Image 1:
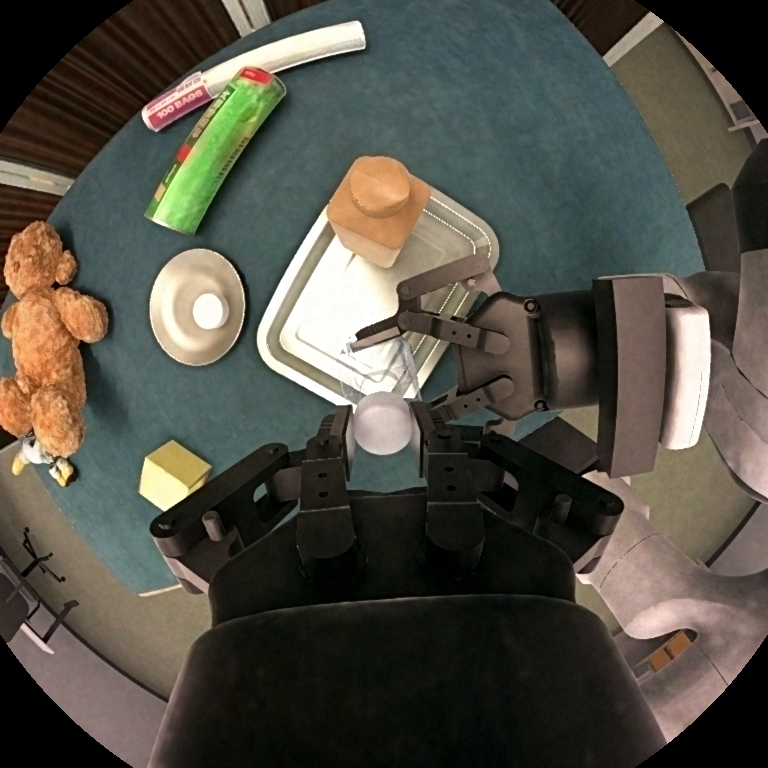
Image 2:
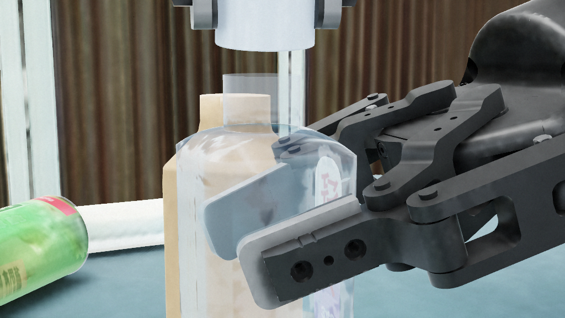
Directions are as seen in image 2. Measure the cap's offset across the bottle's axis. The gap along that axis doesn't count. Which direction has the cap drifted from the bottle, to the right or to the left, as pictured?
It has drifted to the right.
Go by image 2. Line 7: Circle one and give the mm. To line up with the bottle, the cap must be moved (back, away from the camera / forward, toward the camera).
Back, away from the camera, 8.1 mm
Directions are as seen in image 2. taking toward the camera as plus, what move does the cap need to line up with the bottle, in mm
-8.1 mm
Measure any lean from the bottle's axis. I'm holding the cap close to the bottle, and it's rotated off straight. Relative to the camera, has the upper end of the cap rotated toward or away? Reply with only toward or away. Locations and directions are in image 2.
toward
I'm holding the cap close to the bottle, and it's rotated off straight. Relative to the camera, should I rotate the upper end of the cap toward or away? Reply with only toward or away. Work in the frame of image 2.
away
